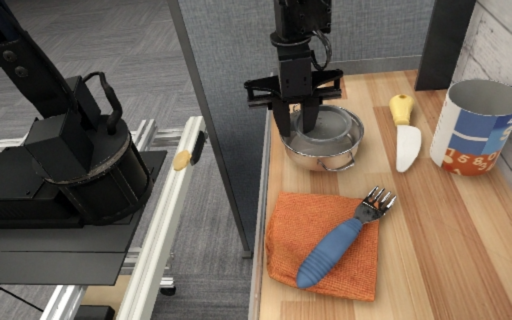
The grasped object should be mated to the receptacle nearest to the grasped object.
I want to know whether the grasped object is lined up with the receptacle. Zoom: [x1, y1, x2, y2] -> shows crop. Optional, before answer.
[250, 50, 410, 210]
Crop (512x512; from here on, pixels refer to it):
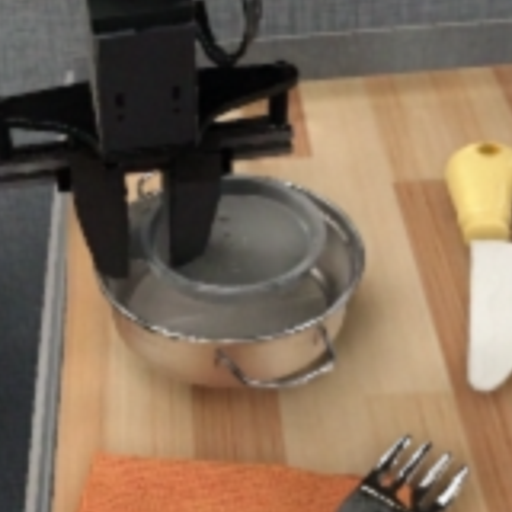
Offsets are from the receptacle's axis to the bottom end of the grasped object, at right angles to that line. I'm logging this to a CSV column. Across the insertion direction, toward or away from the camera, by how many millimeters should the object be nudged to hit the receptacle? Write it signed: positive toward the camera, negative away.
-5.2
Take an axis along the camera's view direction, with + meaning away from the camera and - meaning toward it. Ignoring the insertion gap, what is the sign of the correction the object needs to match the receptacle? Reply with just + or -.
+
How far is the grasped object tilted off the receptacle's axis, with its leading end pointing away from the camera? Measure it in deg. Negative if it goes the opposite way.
3
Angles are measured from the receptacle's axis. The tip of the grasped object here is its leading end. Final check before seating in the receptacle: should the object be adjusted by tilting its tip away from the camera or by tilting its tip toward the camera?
It should be adjusted by tilting its tip 3° toward the camera.
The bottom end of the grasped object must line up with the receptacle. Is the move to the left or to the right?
Left
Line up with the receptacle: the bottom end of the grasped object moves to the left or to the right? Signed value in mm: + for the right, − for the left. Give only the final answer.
-1.9
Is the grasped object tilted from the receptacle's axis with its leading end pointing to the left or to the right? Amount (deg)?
1° left
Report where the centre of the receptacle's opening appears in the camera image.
(226, 250)
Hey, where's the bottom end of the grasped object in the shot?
(231, 246)
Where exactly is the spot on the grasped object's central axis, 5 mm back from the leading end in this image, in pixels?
(231, 236)
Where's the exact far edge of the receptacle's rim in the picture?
(225, 176)
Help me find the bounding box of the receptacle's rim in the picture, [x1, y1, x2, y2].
[99, 176, 357, 337]
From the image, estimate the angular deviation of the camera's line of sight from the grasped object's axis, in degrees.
48
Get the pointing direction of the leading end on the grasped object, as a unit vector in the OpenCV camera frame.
[0.13, 0.67, 0.73]
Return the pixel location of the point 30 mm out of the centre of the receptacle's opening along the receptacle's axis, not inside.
(225, 183)
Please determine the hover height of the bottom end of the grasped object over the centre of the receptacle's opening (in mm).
6.0
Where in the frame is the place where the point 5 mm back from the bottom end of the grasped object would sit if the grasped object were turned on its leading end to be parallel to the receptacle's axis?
(231, 236)
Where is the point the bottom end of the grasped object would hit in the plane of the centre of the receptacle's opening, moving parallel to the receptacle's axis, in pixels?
(231, 259)
